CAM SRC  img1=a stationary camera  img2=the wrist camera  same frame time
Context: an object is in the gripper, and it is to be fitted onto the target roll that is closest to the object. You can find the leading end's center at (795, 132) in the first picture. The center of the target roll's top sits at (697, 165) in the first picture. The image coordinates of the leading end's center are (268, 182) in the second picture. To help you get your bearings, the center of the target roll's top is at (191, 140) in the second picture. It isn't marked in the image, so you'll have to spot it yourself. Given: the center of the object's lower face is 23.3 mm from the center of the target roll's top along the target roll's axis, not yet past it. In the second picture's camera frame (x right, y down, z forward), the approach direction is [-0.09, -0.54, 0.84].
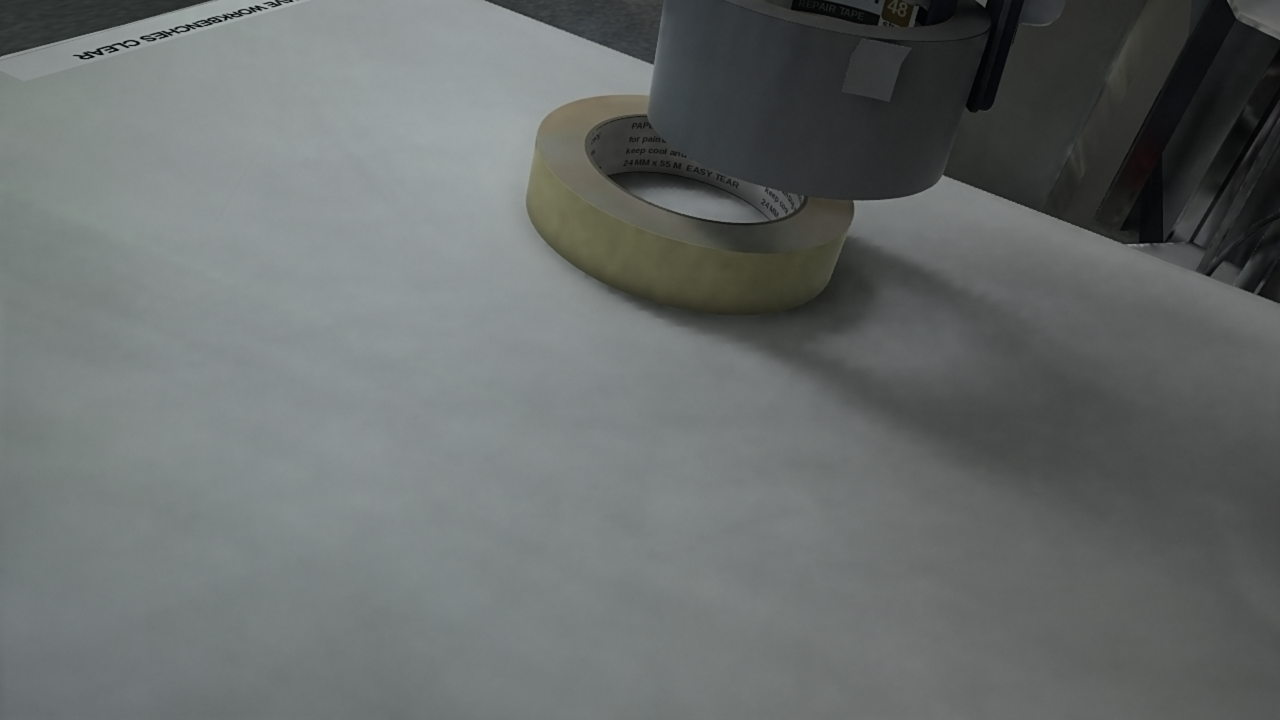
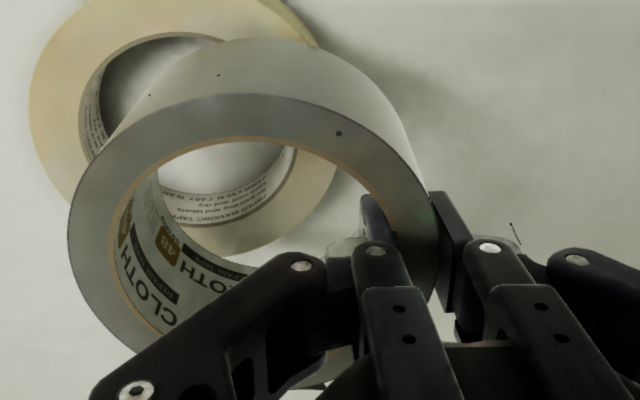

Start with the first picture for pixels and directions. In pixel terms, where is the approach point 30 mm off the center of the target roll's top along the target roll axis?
(719, 86)

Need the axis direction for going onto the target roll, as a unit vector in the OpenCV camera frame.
[-0.21, 0.79, 0.57]

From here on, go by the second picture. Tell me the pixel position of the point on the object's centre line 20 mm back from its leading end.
(264, 212)

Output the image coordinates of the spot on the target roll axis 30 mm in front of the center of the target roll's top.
(181, 180)

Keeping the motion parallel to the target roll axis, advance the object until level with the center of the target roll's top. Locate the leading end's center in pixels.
(267, 151)

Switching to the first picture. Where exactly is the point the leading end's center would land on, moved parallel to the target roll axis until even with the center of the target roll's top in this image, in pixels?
(775, 192)

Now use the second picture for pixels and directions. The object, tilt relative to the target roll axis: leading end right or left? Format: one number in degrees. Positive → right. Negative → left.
4

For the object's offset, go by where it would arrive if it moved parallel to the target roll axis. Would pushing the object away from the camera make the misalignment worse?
Yes

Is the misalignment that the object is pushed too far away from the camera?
Yes

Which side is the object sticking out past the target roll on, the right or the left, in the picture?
right

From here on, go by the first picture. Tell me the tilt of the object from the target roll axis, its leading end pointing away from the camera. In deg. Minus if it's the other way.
-1

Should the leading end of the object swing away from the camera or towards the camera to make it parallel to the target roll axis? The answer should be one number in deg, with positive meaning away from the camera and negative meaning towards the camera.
1
